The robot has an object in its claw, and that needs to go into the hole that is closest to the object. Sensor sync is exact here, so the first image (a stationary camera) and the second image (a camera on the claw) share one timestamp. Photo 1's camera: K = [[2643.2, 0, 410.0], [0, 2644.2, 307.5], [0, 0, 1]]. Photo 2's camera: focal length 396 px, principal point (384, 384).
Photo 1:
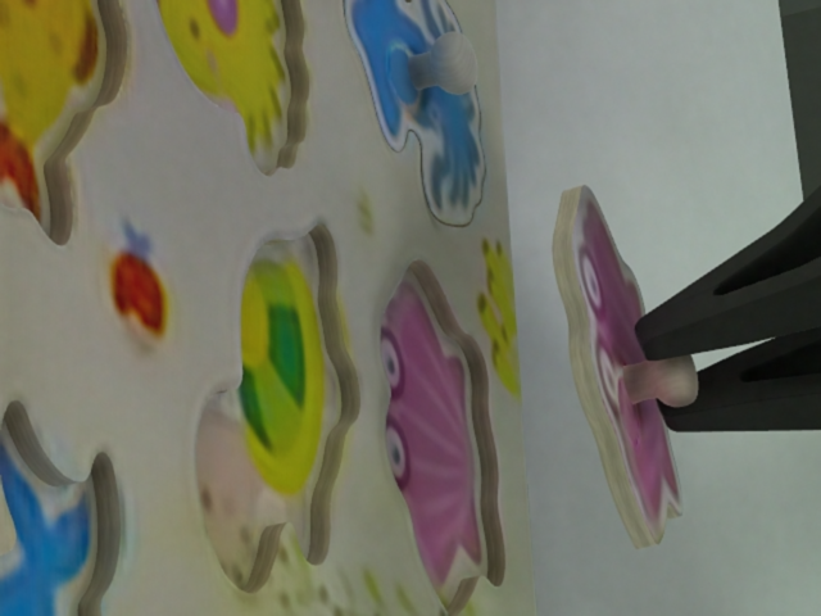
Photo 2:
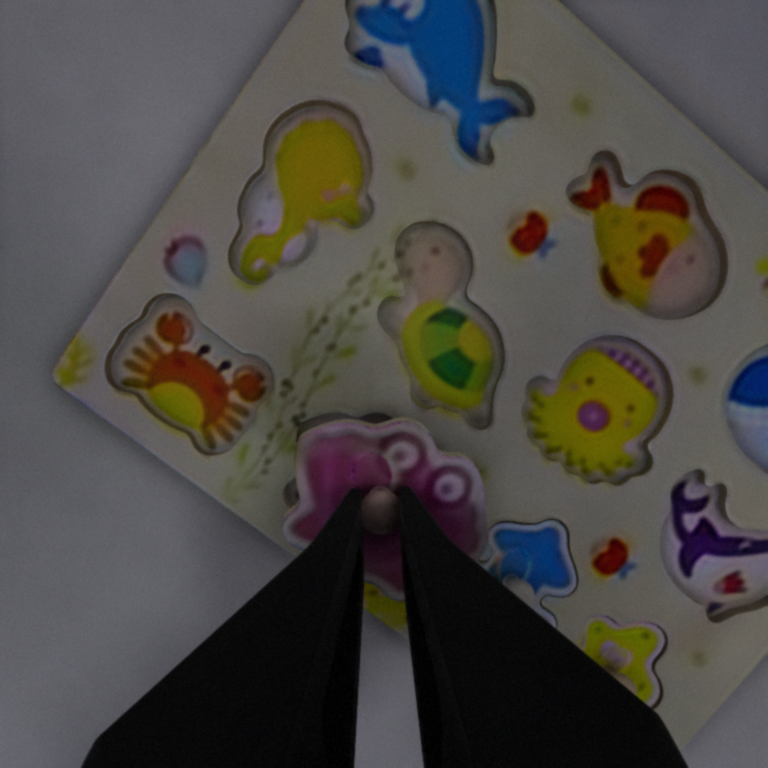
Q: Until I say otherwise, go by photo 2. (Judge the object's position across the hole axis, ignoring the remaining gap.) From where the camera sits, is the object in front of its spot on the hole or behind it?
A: in front
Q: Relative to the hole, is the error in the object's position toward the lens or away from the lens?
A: Toward the lens
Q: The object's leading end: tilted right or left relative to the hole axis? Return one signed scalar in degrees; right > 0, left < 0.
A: -1
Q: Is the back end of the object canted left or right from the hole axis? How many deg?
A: right, 1°
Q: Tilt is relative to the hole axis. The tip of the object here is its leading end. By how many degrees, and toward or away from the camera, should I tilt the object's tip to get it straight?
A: 5 degrees, away from the camera.
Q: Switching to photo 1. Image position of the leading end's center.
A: (607, 371)
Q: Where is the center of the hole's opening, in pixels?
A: (441, 438)
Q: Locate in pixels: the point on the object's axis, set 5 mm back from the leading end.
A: (634, 364)
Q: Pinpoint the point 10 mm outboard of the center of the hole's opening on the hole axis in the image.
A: (492, 427)
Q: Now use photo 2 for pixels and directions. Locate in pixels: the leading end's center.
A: (387, 502)
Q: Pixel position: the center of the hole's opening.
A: (364, 480)
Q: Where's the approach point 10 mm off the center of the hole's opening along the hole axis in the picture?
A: (363, 489)
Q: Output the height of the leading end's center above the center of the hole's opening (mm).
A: 35.9 mm
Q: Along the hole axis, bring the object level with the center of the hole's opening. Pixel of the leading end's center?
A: (384, 465)
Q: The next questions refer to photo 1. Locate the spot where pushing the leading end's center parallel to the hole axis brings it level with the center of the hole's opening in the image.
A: (420, 410)
